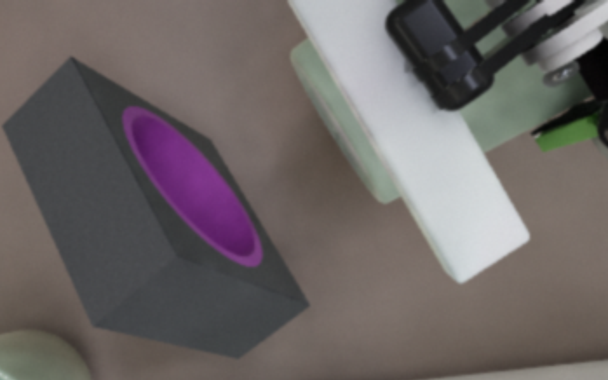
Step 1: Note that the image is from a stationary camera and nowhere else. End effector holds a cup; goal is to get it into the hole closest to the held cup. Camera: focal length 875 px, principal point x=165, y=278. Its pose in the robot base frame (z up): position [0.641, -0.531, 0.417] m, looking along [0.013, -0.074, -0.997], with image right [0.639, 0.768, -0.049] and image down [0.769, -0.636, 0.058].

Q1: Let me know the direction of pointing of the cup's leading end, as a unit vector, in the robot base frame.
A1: [-0.13, -0.99, -0.10]
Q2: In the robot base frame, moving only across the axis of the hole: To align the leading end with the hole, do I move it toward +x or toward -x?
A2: -x
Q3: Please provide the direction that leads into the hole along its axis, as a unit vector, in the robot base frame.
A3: [0.00, -0.95, -0.30]
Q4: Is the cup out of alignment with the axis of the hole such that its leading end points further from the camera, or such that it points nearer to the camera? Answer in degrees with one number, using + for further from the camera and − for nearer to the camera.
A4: -11.6
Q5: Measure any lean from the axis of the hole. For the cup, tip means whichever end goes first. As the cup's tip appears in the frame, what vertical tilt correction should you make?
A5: Tip tilted down
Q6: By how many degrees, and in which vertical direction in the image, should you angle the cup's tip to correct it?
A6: 7.9° down
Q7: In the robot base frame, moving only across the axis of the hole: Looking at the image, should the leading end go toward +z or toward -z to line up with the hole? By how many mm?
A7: Can't tell exactly from this view: somewhere between 10.0 mm -z and 1.0 mm +z. I'd look again from closer, or from another side.
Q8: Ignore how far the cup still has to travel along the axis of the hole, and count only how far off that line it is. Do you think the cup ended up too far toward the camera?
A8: Yes
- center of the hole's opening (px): x=195, y=184
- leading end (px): x=334, y=130
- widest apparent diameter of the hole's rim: 180 px
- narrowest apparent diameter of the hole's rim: 51 px
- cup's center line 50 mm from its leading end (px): x=454, y=54
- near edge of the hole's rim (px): x=172, y=201
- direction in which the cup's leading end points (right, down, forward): [-0.84, 0.52, 0.17]
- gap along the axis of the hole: 57.1 mm
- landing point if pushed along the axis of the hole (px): x=220, y=224
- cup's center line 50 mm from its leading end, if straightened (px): x=447, y=36
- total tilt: 14.0°
